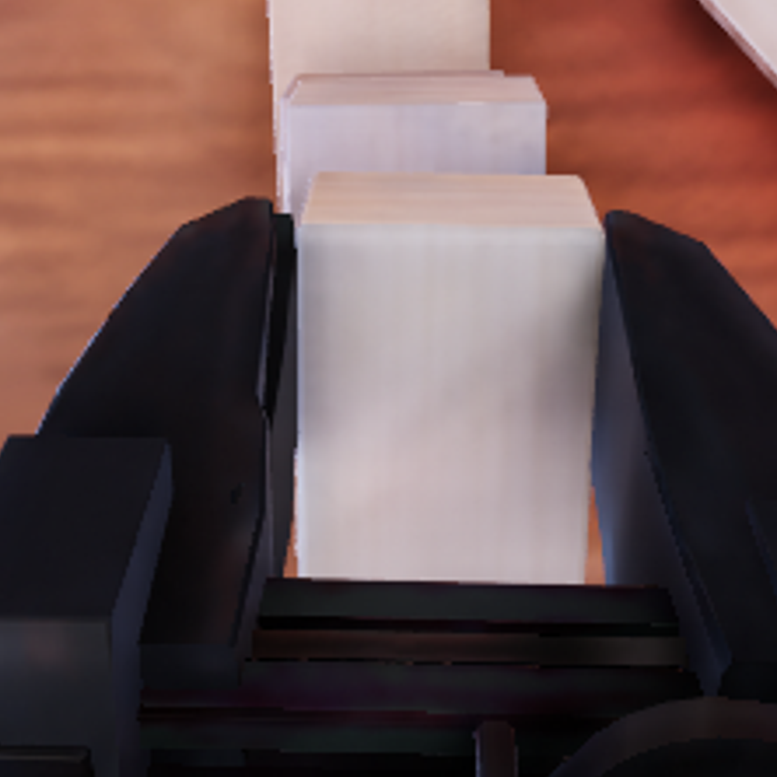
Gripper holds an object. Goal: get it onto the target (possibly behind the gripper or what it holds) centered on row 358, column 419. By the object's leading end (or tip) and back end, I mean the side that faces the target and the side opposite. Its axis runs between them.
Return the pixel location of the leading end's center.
(441, 421)
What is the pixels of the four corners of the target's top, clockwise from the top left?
(282, 103), (550, 100), (546, 595), (299, 596)
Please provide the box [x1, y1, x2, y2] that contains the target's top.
[282, 100, 550, 596]
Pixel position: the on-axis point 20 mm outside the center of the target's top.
(417, 455)
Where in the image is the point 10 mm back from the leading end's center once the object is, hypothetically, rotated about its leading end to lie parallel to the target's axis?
(442, 471)
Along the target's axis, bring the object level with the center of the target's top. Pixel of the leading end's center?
(441, 411)
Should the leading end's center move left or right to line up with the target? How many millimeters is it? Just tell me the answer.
Left, 2 mm
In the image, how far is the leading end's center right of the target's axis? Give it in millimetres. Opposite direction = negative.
2
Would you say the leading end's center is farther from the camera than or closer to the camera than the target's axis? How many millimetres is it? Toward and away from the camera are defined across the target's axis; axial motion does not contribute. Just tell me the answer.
Farther, 7 mm
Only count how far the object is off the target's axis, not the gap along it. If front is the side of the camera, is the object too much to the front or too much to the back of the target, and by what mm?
Too much to the back, 7 mm.
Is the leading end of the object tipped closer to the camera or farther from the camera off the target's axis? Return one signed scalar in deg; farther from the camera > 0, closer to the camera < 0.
-4
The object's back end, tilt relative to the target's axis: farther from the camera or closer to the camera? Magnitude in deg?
Farther, 4 degrees
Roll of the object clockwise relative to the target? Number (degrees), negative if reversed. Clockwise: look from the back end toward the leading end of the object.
2
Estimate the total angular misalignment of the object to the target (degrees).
4 degrees
